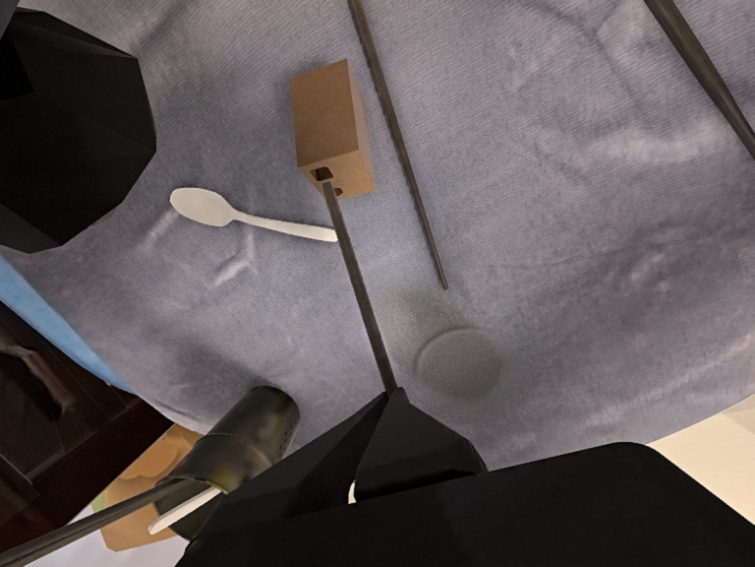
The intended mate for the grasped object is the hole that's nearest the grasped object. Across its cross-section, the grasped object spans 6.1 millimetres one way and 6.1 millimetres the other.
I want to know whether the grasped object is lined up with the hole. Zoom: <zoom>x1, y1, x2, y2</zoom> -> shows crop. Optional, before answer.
<zoom>270, 130, 380, 240</zoom>
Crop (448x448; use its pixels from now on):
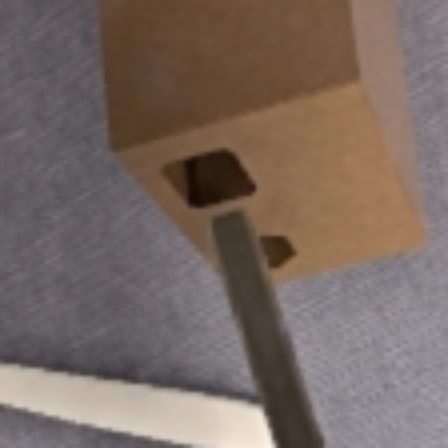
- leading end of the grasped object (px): [228, 219]
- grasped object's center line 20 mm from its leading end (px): [269, 350]
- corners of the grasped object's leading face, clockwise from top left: [202, 213], [242, 200], [252, 225], [214, 237]
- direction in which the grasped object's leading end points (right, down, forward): [-0.31, -0.93, 0.17]
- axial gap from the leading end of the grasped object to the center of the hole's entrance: 0.90 cm
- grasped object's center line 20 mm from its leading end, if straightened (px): [242, 357]
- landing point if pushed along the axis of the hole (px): [222, 160]
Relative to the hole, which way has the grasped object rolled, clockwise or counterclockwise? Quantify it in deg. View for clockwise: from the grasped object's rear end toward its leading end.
Can't tell exactly from this view: somewhere between 27° clockwise and 7° counterclockwise. I'd look again from closer, or from another side.
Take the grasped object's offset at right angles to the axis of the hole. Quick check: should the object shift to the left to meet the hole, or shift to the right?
It should shift to the left.
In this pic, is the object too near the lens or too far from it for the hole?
Too near
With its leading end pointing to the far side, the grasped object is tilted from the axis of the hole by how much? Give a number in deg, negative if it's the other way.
2
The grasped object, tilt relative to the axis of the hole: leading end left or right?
left
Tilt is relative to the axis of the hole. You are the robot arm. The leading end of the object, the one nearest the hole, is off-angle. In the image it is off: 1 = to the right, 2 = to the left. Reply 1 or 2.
2
